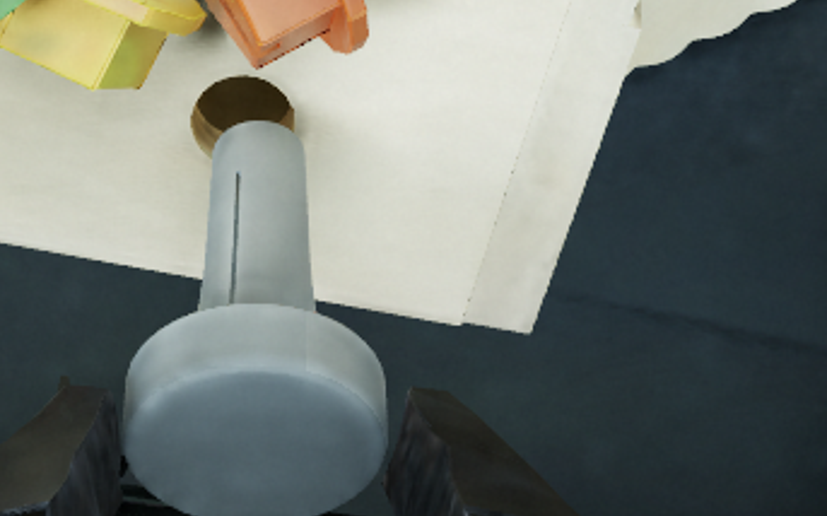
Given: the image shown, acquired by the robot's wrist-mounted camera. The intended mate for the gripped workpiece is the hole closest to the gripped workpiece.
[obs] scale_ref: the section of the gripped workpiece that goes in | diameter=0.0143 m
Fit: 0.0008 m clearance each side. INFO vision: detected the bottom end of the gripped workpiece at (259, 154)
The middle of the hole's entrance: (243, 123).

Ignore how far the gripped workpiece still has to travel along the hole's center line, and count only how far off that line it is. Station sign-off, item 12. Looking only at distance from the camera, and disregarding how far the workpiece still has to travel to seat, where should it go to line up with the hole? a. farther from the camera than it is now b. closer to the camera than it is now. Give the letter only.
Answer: b

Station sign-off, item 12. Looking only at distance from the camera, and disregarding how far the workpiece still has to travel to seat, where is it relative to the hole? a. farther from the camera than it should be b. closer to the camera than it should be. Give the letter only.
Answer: a

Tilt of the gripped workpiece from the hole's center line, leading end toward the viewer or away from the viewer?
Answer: Toward

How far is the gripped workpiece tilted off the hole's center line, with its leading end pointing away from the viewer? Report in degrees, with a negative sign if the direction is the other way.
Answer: -14

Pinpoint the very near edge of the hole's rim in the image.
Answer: (243, 75)

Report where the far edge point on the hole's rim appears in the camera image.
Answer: (242, 169)

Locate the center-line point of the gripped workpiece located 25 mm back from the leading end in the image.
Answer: (257, 274)

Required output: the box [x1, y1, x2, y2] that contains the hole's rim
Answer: [191, 75, 294, 168]

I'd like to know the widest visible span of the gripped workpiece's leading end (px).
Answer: 93 px

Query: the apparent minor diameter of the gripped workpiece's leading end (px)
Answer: 69 px

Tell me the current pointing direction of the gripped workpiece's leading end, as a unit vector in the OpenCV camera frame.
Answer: [-0.02, -0.64, 0.77]

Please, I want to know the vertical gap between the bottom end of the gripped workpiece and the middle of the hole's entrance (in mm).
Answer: 7.7 mm

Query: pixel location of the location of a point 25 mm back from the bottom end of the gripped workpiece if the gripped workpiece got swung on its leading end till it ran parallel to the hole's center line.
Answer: (259, 239)

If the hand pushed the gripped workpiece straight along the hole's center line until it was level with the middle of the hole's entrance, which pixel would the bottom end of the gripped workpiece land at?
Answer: (259, 132)
